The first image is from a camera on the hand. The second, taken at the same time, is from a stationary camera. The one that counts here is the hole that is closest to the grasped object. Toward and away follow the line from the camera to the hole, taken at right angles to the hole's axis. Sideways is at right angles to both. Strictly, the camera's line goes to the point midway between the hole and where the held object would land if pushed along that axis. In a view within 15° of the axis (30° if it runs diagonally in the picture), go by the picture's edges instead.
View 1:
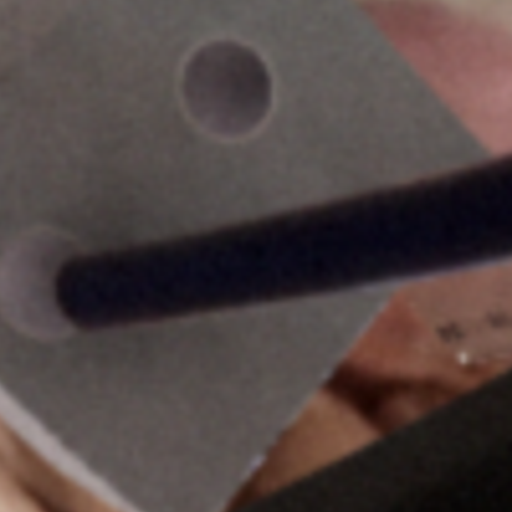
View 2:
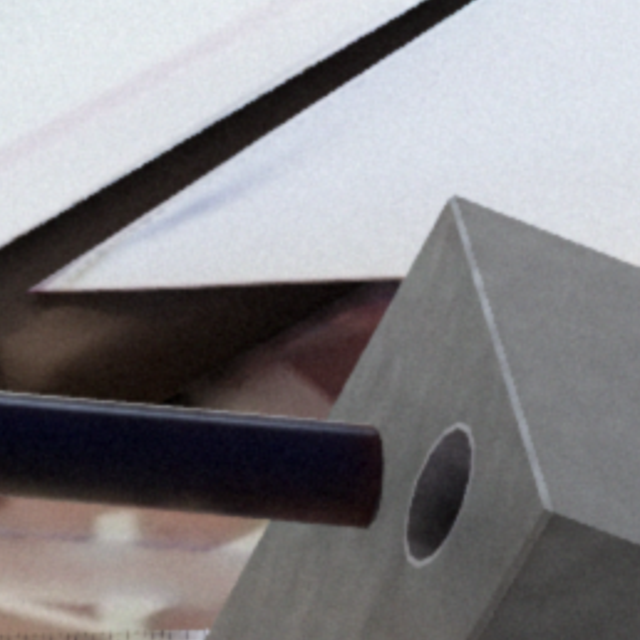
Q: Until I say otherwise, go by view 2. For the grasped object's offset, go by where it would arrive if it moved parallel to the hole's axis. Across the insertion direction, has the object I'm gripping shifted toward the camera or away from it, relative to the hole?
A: It has shifted away from the camera.
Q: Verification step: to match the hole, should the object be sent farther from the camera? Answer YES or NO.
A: NO
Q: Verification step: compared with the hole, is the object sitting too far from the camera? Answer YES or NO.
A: YES
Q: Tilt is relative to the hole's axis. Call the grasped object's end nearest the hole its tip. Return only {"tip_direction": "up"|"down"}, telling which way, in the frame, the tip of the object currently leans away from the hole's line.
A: {"tip_direction": "up"}
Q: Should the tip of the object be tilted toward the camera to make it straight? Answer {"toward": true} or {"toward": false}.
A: {"toward": false}
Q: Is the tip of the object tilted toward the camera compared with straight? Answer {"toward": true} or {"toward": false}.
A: {"toward": true}
